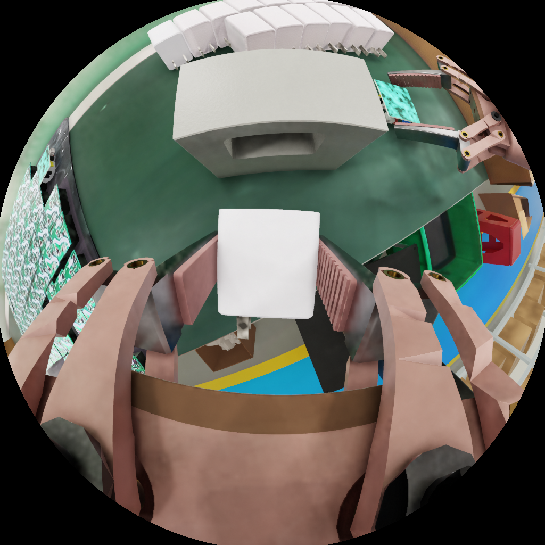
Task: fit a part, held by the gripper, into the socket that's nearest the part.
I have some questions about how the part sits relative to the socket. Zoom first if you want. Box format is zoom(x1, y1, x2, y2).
zoom(90, 120, 380, 410)
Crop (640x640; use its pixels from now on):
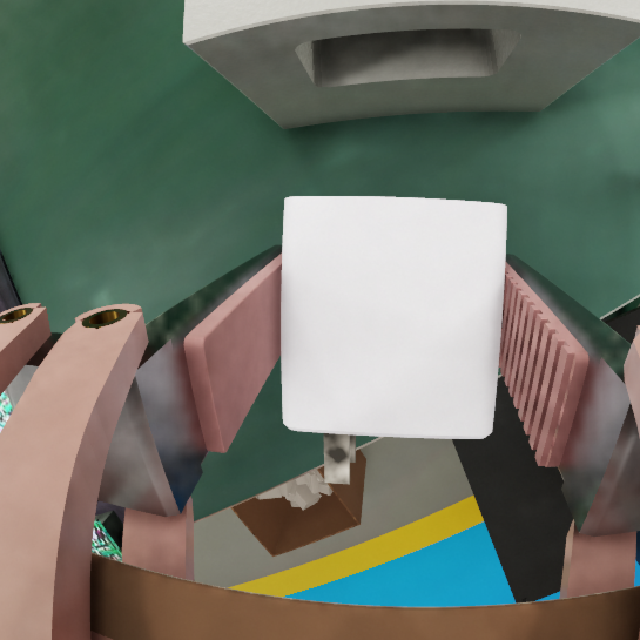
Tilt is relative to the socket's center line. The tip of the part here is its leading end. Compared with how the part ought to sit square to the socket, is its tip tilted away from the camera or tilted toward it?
Away from the camera
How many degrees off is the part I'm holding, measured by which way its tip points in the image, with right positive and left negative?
7°
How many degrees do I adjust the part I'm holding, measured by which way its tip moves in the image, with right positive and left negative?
-7°
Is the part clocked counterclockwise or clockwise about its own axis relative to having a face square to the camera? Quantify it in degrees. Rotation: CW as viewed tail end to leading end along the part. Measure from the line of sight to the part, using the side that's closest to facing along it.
Counterclockwise, 2°
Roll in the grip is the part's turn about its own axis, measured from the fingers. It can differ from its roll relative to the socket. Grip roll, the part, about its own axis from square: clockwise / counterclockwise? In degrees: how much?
Counterclockwise, 1°
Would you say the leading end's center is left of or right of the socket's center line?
Left
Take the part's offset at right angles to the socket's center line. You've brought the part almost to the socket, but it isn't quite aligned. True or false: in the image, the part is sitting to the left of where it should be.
True
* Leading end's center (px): (396, 208)
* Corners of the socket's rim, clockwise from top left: (291, 44), (526, 30), (494, 76), (316, 89)
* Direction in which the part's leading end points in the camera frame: [0.04, -0.99, -0.15]
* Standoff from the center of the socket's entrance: 38 mm
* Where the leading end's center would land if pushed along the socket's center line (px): (382, 59)
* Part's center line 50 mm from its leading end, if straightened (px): (414, 405)
